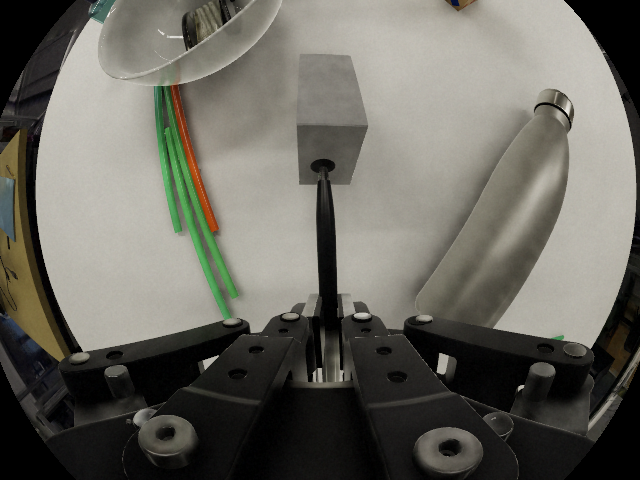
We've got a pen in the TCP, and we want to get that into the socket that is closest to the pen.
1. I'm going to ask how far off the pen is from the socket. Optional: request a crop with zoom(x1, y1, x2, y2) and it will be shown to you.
zoom(250, 120, 370, 240)
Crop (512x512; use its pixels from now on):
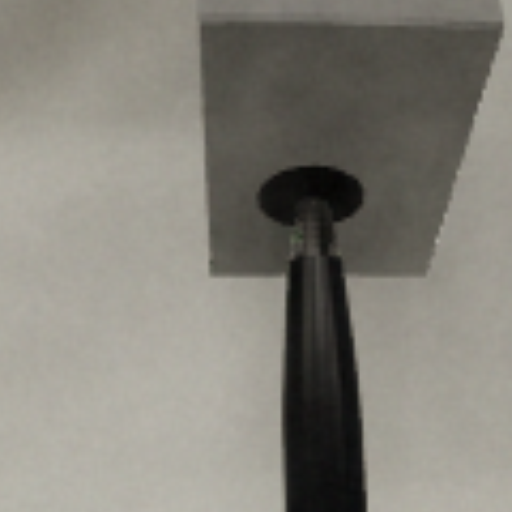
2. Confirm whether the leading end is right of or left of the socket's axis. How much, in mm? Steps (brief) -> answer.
Leading end at [312, 200], socket at [310, 198]
Gap along the axis ≈ 3.2 mm
Pushed straight in, it lands at [311, 177]
Its miss has a component of 1.6 px right
Scale that way ≈ 8.9 px/mm
Offset = 1.6 / 8.9 = 0.2 mm
=> Right, 0.2 mm
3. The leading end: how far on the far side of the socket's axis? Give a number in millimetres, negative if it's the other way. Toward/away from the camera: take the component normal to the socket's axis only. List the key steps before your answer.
Leading end at [312, 200], socket at [310, 198]
Gap along the axis ≈ 3.2 mm
Pushed straight in, it lands at [311, 177]
Its miss has a component of 20.6 px closer to the camera
Scale that way ≈ 5.17 px/mm
Offset = 20.6 / 5.17 = 4.0 mm
=> -4.0
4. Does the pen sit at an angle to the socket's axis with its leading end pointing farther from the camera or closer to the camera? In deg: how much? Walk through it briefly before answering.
If it were straight, the pen would be seen about 54° from end-on
It's seen about 76° from end-on
Its tail end leans 76 - 54 = 22° farther from the camera, so its leading end points closer to the camera
=> Closer, 22°
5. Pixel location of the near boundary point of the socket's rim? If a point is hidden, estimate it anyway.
[309, 165]
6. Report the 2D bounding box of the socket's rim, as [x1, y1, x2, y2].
[257, 165, 364, 227]
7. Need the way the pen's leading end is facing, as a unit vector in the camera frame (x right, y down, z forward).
[-0.04, -1.00, -0.06]
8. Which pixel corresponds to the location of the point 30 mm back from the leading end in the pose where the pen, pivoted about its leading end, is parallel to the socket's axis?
[325, 455]
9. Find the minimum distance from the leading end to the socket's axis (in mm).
4.0 mm
